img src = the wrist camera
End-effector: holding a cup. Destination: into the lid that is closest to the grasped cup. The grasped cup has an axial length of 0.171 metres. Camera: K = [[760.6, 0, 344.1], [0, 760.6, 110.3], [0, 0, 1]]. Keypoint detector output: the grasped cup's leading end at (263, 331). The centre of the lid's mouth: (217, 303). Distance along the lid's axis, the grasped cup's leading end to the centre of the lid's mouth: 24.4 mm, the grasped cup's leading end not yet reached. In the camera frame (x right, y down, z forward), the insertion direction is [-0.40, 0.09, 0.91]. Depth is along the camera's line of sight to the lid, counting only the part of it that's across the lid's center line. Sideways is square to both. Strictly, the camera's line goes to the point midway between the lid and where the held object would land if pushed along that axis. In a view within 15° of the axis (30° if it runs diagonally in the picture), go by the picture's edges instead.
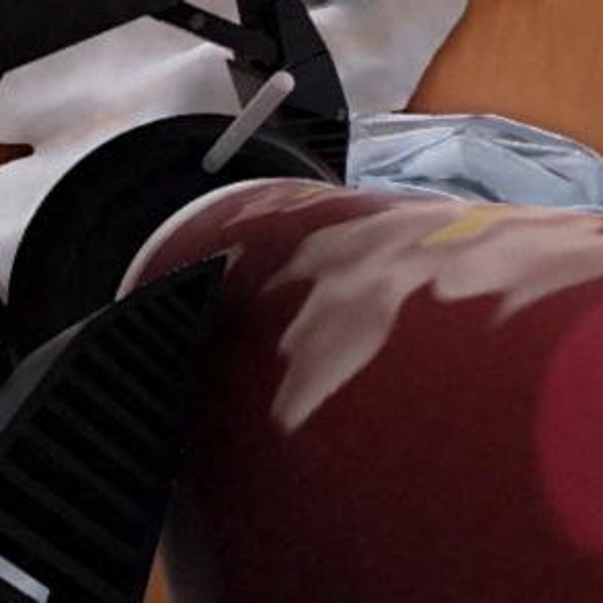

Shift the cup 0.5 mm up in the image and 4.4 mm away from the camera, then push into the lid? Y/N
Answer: No. That move goes the wrong way. Swing the cup's tail end 4° up in the image and 5° toward the camera, pivoting on its leading end. Move the cup 0.5 mm up in the image and 4.4 mm toward the camera. Then push it straight in.
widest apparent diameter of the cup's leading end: 320 px
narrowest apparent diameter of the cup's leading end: 277 px
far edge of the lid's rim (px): (336, 368)
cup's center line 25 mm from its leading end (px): (310, 369)
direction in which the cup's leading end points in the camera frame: [-0.44, -0.02, 0.90]
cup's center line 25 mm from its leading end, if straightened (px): (306, 354)
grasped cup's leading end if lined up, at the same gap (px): (247, 319)
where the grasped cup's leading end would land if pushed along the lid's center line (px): (231, 313)
